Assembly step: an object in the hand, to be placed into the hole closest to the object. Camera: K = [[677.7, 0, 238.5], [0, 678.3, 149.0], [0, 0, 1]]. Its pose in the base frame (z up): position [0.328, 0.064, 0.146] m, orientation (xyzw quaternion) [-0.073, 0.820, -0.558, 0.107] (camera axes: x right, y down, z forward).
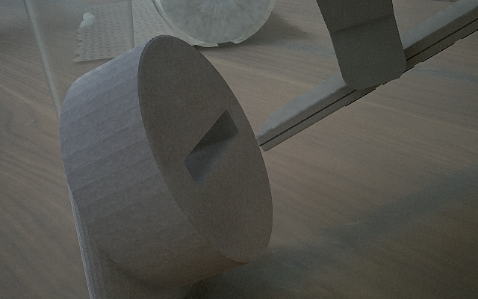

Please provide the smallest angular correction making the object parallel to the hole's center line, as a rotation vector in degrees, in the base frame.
[-3, -5, -8]
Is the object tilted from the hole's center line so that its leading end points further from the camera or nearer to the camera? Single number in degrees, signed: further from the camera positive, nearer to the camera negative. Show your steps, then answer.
If it were straight, the object would be seen about 71° from end-on
It's seen about 78° from end-on
Its back end leans 78 - 71 = 7° further from the camera, so its leading end points nearer to the camera
So: -7
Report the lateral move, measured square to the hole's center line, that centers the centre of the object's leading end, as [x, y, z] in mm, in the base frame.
[0.3, -10.1, 0.8]
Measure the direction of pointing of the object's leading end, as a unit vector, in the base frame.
[0.87, 0.14, -0.46]
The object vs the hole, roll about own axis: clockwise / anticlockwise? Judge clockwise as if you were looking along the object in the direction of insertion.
Clockwise
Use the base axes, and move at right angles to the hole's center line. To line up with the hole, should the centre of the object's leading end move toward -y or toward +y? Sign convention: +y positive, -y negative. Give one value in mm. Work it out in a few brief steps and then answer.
Move toward the bottom of the picture ≈ -3.1 mm, along [-0.38, 0.23, -0.89]
Move further from the camera ≈ 9.7 mm, along [-0.09, -0.97, -0.21]
y: -3.1 × 0.23 + 9.7 × -0.97 = -10.1 mm
So: -10.1
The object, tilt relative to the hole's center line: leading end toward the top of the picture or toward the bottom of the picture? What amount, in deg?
6° down
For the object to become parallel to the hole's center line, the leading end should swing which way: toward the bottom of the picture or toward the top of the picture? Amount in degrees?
6° up
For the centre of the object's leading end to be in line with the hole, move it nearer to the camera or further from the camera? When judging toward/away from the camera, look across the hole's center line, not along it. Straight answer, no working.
Further
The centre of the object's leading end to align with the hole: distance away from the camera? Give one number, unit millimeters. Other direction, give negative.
9.7
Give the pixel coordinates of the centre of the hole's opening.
(214, 145)
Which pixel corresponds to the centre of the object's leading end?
(266, 131)
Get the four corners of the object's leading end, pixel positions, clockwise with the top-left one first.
(270, 112), (278, 125), (260, 155), (250, 139)
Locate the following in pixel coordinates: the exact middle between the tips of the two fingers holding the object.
(373, 73)
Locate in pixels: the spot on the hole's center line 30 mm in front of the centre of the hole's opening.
(283, 114)
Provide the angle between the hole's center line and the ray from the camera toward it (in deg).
66
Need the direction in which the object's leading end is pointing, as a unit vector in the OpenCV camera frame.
[-0.84, 0.48, 0.26]
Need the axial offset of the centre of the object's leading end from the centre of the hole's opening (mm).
24.7
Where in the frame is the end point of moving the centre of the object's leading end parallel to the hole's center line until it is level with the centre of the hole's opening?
(207, 157)
